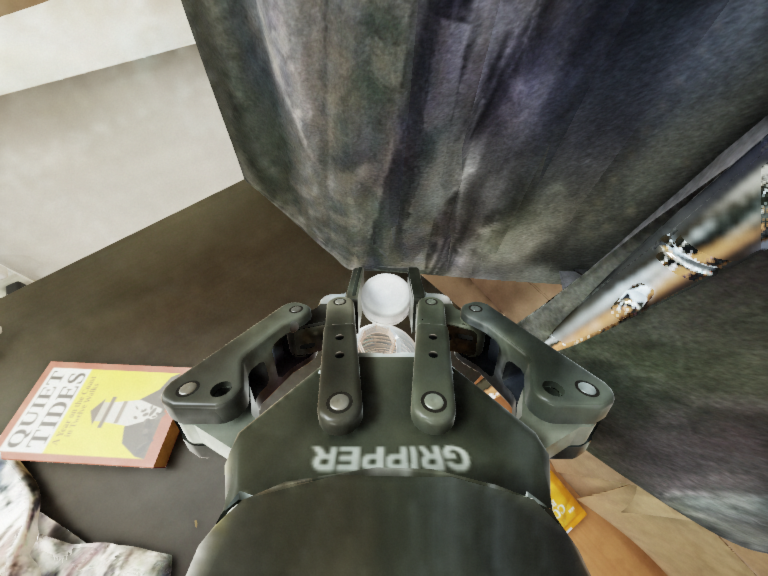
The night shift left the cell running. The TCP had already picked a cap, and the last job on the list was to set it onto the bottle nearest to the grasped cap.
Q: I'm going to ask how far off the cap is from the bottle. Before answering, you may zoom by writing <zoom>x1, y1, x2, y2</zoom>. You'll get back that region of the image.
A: <zoom>320, 250, 450, 380</zoom>
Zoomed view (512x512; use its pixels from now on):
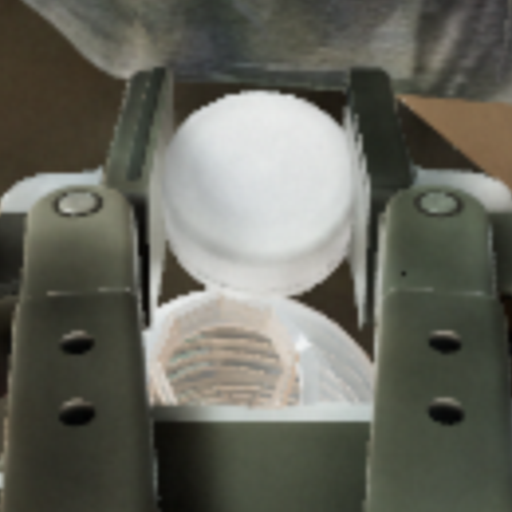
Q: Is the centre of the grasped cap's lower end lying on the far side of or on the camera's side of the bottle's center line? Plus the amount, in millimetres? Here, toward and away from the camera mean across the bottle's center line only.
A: far side, 15.0 mm
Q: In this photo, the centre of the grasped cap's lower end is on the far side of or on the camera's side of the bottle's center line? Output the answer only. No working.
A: far side
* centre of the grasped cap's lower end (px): x=259, y=212
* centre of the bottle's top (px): x=222, y=356
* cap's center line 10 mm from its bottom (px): x=260, y=178
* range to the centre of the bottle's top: 17.7 cm
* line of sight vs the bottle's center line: 21 deg
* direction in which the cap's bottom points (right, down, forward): [-0.01, 0.53, 0.85]
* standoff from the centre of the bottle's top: 18.9 mm
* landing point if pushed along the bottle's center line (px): x=260, y=267
